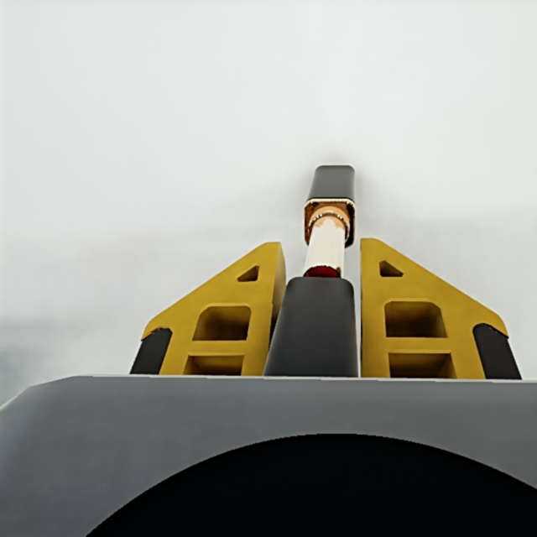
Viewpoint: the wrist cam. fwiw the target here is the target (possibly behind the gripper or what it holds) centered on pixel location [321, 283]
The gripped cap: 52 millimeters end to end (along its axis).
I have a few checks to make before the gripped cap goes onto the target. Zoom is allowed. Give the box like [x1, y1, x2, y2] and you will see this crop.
[230, 260, 400, 430]
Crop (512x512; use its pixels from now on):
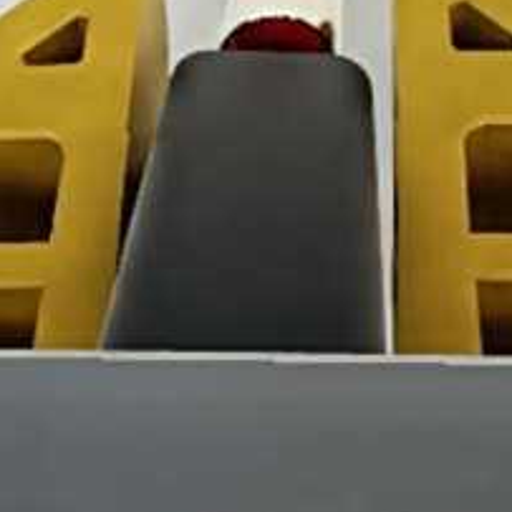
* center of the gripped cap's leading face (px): (268, 145)
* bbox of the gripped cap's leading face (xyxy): [168, 47, 375, 241]
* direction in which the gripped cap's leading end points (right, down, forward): [0.13, -0.35, 0.93]
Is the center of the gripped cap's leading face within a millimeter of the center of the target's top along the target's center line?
no
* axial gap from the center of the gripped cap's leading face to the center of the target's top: 3.5 mm
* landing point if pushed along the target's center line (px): (271, 123)
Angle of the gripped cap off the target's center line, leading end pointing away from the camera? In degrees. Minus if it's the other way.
4
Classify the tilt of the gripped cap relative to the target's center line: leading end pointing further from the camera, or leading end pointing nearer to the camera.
further
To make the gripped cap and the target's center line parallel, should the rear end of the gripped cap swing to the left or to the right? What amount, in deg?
left, 1°
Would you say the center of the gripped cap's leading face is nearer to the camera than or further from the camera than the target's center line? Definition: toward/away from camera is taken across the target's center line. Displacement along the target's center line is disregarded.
further
